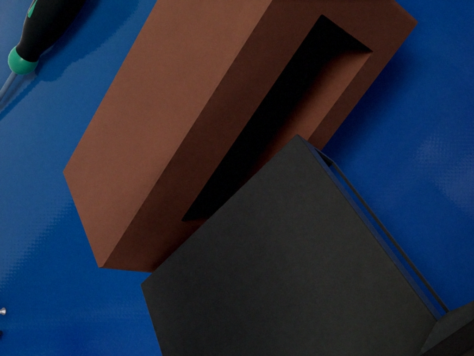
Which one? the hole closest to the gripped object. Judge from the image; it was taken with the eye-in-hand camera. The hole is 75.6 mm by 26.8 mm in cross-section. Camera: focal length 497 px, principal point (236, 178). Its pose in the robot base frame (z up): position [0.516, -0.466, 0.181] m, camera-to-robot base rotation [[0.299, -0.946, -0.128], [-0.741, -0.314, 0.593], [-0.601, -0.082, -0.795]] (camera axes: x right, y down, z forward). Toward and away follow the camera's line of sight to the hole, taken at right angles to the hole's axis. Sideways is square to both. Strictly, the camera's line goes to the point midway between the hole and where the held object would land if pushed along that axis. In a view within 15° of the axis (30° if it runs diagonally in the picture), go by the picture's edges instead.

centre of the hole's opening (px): (274, 138)
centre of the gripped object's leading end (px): (234, 223)
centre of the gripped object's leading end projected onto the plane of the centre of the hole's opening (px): (221, 202)

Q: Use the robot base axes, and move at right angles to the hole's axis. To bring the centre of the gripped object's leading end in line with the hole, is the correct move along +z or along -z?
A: -z

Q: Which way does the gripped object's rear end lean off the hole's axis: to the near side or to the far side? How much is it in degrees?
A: 1° to the far side

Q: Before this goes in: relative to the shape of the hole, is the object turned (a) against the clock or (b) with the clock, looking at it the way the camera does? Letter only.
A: b

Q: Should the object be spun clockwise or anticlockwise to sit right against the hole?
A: anticlockwise

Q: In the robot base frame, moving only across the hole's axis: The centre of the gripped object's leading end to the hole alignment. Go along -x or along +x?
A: +x

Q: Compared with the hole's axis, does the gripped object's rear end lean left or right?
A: left

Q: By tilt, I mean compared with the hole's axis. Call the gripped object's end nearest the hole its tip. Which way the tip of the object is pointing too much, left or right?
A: It points too much to the right.

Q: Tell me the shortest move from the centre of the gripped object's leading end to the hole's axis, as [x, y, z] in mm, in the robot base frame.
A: [25.7, -10.4, -2.9]

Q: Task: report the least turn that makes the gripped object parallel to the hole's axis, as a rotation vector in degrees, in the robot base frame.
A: [2, 0, 5]

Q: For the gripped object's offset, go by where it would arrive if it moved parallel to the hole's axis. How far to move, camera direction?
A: 8.7 mm toward the camera.

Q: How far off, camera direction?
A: 8.7 mm too far from the camera.

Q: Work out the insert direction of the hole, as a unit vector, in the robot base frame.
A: [0.35, 0.92, -0.20]
